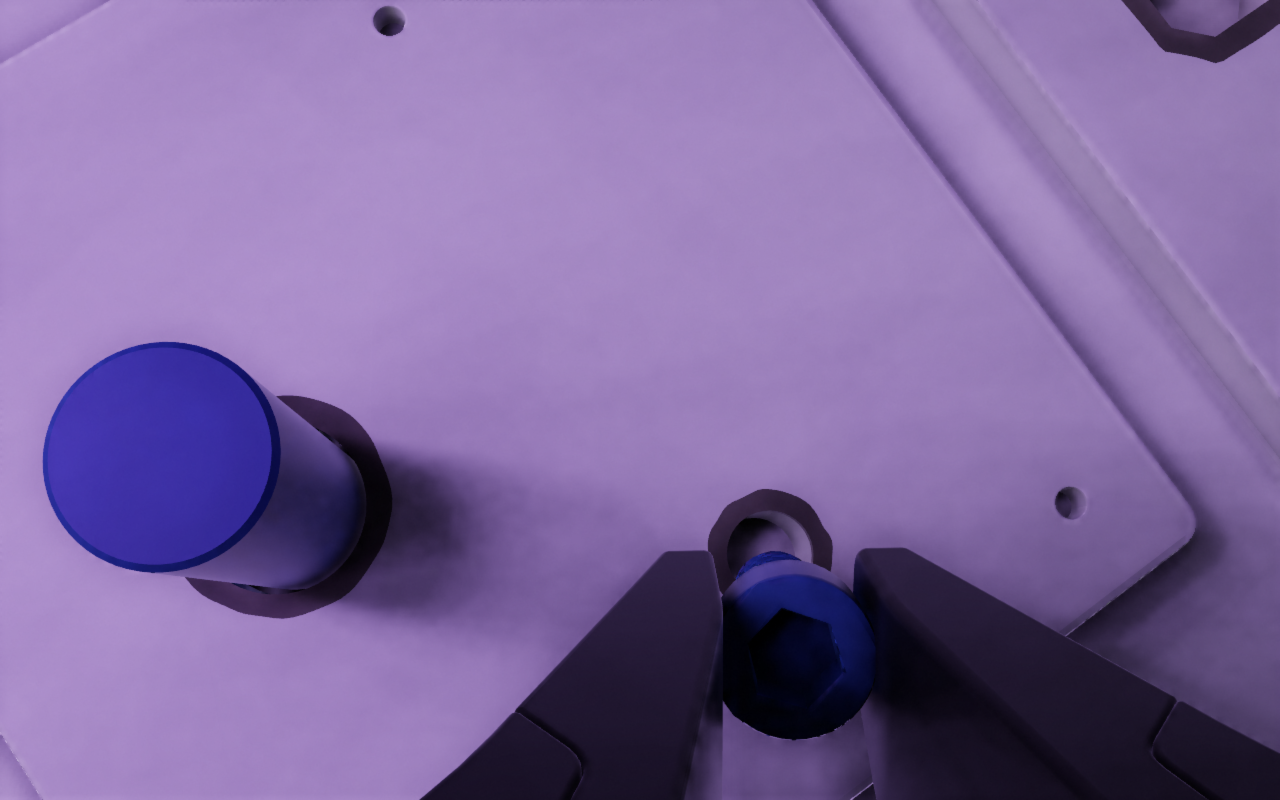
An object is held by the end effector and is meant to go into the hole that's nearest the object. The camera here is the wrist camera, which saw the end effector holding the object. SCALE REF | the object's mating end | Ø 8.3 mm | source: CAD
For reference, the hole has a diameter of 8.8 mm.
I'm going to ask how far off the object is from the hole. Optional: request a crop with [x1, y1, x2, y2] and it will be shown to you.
[600, 460, 860, 720]
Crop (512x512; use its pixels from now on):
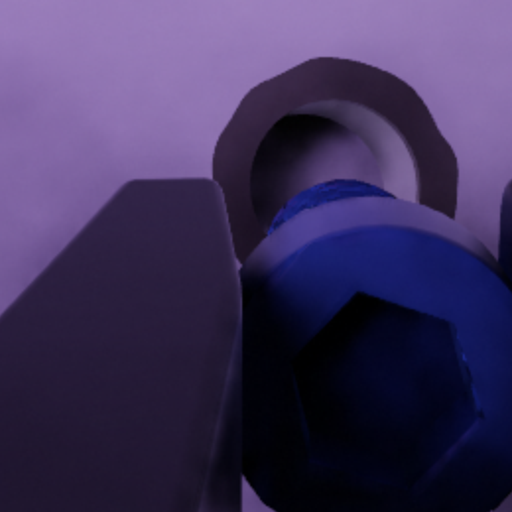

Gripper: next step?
Swing the object's tail end 7° right and 10° up in the image, pivoting on its leading end. Move the object 4 mm up in the image. Then guide it straight in.

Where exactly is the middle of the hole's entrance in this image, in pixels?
(335, 185)

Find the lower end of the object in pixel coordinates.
(343, 259)

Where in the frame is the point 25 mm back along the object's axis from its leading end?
(376, 358)

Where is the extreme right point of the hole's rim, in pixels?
(421, 185)

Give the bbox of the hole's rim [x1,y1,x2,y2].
[250, 99, 420, 271]

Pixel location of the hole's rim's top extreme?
(333, 98)

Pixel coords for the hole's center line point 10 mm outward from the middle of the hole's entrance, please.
(371, 174)

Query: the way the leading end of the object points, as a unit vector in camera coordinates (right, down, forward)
[0.05, -0.01, 1.00]

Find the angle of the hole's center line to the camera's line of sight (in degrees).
10°

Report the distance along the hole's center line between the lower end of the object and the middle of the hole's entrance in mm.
Unclear from nearly end-on: probably 0 to 14 mm. A side view would help.

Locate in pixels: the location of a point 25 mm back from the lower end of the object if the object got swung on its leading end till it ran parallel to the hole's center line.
(452, 244)

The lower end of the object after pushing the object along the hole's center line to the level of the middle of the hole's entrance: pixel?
(328, 261)
